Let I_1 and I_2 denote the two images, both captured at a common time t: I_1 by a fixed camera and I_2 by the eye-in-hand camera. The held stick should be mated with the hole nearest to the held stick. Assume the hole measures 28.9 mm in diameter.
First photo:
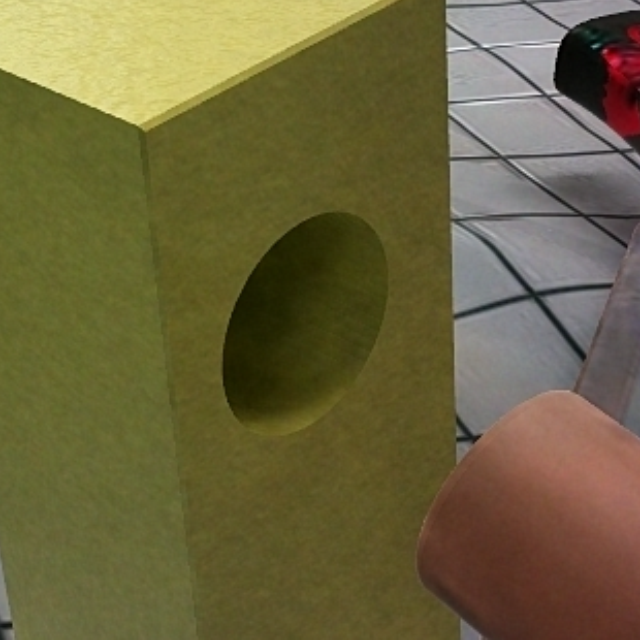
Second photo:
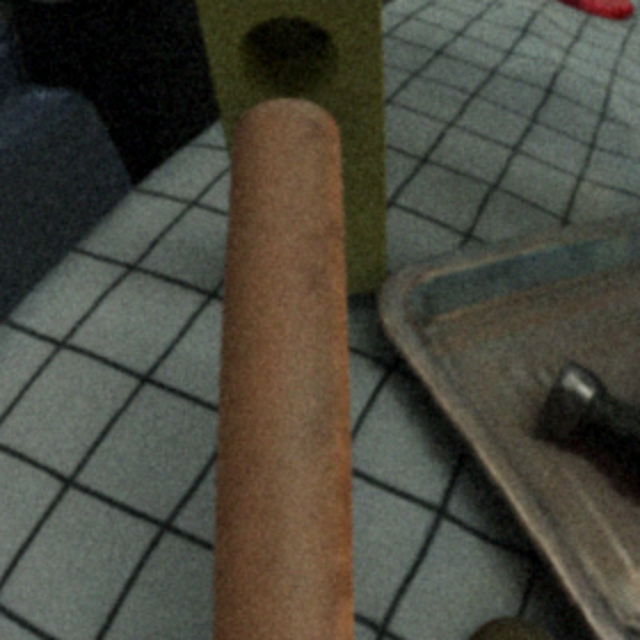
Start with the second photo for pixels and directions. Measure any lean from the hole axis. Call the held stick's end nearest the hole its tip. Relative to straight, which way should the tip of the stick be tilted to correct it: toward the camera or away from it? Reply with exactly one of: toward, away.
away

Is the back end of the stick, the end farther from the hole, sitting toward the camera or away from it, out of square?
Away from it

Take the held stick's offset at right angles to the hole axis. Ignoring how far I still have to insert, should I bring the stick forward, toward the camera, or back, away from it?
I should bring it forward.
